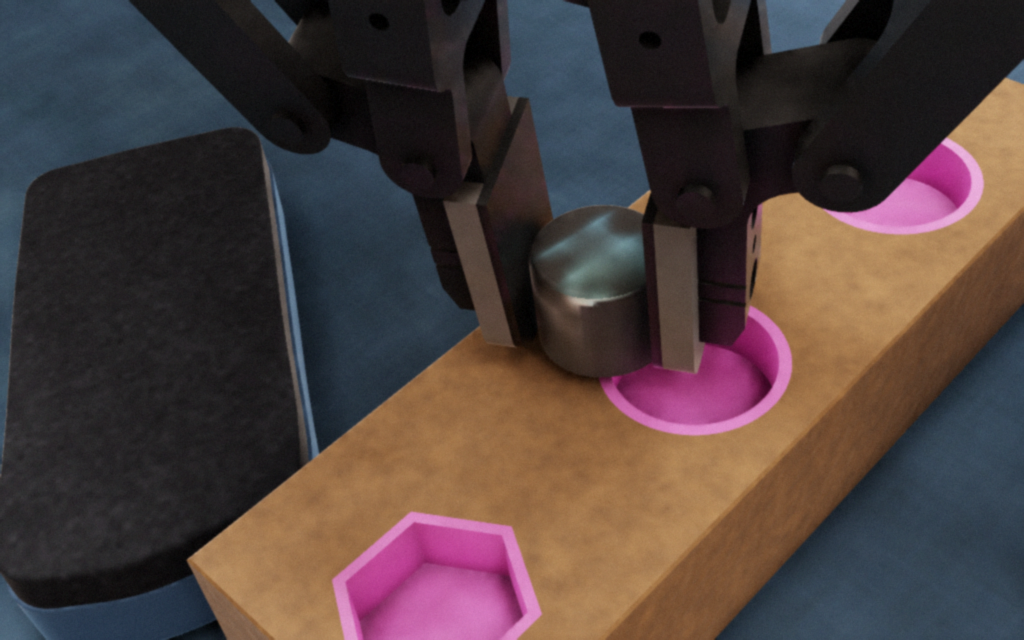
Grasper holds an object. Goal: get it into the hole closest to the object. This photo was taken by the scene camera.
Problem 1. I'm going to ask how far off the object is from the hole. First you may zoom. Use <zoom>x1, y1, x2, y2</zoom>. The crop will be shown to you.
<zoom>410, 40, 940, 570</zoom>
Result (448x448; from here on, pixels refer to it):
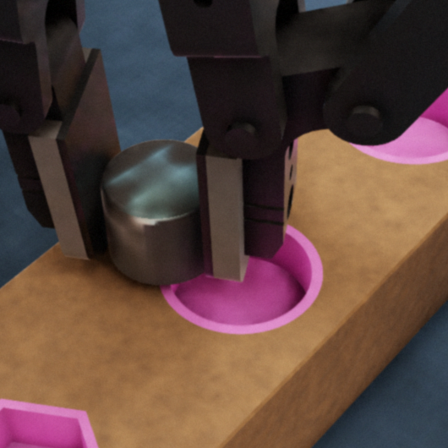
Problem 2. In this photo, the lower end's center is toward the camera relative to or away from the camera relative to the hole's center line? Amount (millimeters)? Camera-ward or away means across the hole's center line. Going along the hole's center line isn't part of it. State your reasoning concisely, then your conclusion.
Lower end at (165, 243), hole at (239, 270)
Gap along the axis ≈ 2.4 mm
Pushed straight in, it lands at (165, 251)
Its miss has a component of 22.0 px away from the camera
Scale that way ≈ 3.71 px/mm
Offset = 22.0 / 3.71 = 5.9 mm
Answer: away, 5.9 mm
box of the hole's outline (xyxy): [168, 220, 311, 324]
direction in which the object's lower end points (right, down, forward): [0.11, 0.69, 0.71]
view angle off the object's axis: 44°
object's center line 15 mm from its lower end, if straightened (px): (160, 187)
